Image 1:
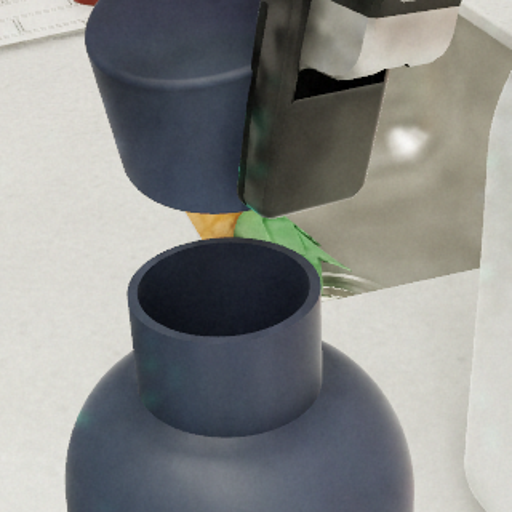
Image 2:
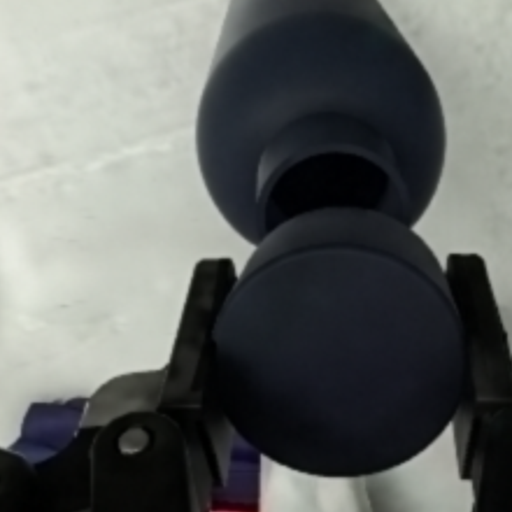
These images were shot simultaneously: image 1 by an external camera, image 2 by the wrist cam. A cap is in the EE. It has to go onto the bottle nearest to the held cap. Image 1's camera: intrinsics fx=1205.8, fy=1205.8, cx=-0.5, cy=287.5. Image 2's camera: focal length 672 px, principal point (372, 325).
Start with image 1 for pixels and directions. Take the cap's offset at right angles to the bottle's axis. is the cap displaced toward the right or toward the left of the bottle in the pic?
toward the right

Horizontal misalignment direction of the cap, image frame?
right

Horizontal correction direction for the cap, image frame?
left

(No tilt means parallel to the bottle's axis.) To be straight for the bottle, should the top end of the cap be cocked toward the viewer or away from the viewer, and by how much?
Away from the viewer, 12°

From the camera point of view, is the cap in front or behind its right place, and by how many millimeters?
Behind, 2.3 mm

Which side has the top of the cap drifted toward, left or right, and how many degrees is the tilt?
Left, 8°
